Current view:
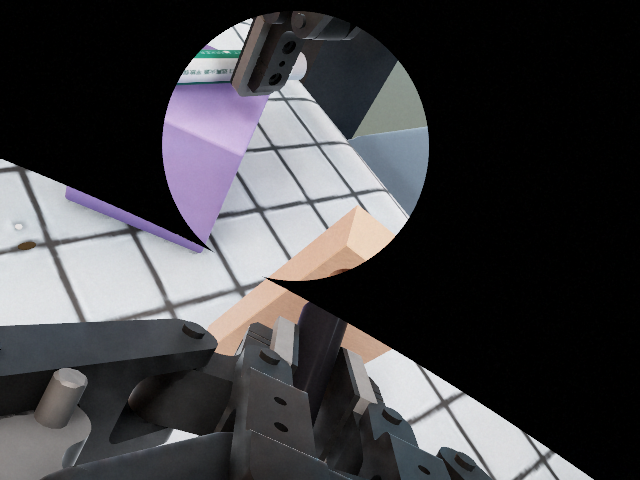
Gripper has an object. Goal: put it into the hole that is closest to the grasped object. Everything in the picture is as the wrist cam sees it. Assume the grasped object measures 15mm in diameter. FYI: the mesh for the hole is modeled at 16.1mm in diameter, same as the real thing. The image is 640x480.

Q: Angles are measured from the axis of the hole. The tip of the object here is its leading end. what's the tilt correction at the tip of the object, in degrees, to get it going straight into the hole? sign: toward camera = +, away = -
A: -5°

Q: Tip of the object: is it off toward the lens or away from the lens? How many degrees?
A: Toward the lens, 5°

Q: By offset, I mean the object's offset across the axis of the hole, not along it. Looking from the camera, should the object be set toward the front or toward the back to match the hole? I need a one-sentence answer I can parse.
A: It should be set toward the front.

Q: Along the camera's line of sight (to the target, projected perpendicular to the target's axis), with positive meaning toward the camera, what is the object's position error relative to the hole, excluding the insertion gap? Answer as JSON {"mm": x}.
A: {"mm": -2.9}

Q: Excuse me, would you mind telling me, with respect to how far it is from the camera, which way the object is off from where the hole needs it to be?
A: Too far from the camera

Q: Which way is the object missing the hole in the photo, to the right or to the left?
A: It's missing it to the left.

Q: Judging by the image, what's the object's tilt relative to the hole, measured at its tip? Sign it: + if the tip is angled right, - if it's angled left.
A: 3°
